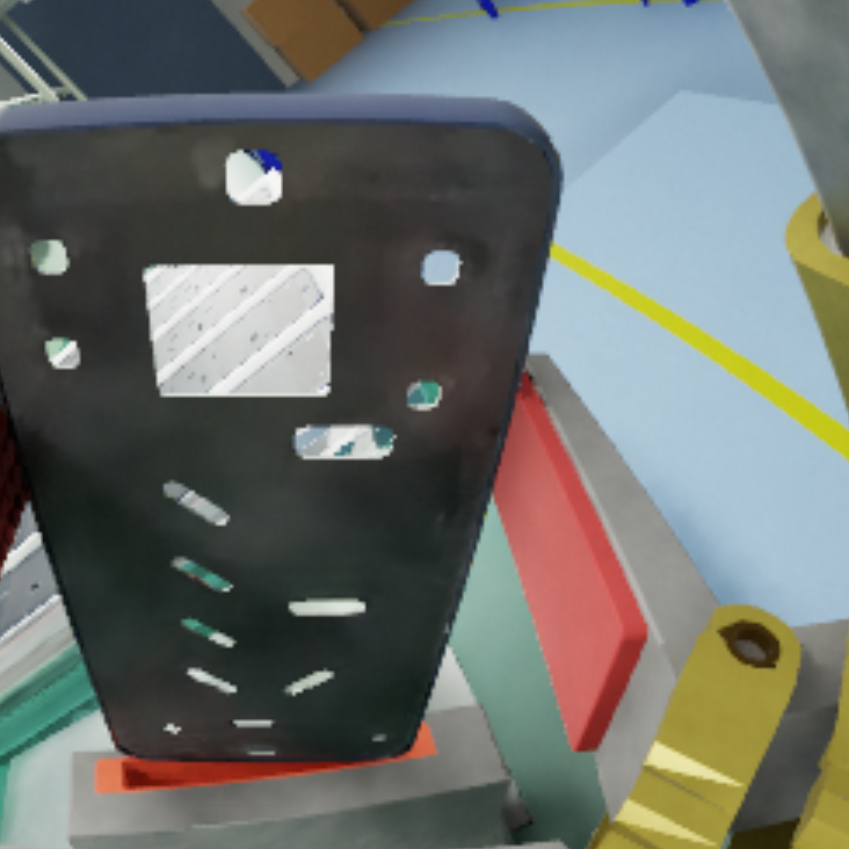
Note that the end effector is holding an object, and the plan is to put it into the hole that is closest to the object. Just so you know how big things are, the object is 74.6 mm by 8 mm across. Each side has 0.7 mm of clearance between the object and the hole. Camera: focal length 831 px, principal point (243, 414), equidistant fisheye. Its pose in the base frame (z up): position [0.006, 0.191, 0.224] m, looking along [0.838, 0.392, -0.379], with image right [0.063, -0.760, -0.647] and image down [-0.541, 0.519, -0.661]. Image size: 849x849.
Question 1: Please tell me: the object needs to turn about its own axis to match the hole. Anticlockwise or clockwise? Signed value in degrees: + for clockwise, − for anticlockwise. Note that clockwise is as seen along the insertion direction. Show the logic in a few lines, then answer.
Across its leading end, its midline runs from (134, 746) to (393, 747)
Matched to the hole, that would run from (134, 761) to (391, 732)
So it's rolled about 7° clockwise
Answer: -7

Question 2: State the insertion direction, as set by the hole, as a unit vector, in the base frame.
[0.00, 0.61, -0.79]

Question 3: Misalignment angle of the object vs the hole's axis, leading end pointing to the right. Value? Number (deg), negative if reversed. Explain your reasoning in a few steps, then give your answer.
Leading end at (263, 749)
50 mm back along its center line: (262, 650)
If it were straight, that would be at (256, 618)
The difference has a component of 4.1 px to the right
At about 4.79 px/mm, that's 4.1 / 4.79 = 0.9 mm
Its rear end leans asin(0.9 / 50) = 1° that way, so its leading end points to the left
Answer: -1

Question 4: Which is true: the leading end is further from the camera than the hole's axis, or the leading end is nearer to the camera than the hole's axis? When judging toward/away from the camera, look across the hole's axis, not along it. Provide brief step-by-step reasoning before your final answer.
Leading end at (263, 749), hole at (265, 761)
Gap along the axis ≈ 8.8 mm
Pushed straight in, it lands at (265, 767)
Its miss has a component of 6.3 px nearer to the camera
Scale that way ≈ 3.09 px/mm
Offset = 6.3 / 3.09 = 2.0 mm
Answer: nearer

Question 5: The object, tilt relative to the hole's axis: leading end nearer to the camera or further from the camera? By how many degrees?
further, 10°

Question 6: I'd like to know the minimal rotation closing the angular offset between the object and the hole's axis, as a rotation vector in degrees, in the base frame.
[-2, 8, 6]

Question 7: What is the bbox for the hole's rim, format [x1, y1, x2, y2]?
[122, 728, 410, 789]

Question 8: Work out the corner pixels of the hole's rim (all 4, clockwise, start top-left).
(122, 760), (402, 728), (410, 755), (122, 789)

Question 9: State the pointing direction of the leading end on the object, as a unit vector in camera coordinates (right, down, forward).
[0.03, 0.74, 0.67]

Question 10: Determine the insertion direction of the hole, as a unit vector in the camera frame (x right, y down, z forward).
[0.05, 0.84, 0.54]
